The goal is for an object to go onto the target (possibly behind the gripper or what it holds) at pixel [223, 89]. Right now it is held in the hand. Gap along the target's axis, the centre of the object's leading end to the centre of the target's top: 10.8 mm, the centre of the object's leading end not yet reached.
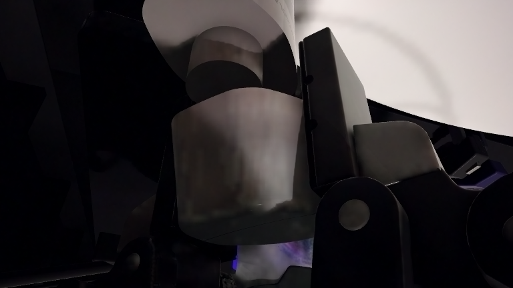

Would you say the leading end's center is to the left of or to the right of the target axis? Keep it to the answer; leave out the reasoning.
right
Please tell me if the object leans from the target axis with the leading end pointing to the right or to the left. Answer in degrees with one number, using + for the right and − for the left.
-9.9
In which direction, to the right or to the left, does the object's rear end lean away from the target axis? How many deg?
9.9° right
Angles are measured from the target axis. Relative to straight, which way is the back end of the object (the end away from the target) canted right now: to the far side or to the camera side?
Far side
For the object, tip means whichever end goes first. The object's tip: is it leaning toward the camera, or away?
toward
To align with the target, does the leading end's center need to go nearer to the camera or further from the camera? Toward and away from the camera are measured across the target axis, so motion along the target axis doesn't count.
nearer
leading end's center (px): x=264, y=136
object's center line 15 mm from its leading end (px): x=274, y=201
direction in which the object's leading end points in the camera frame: [-0.14, -0.91, 0.38]
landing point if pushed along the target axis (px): x=264, y=100
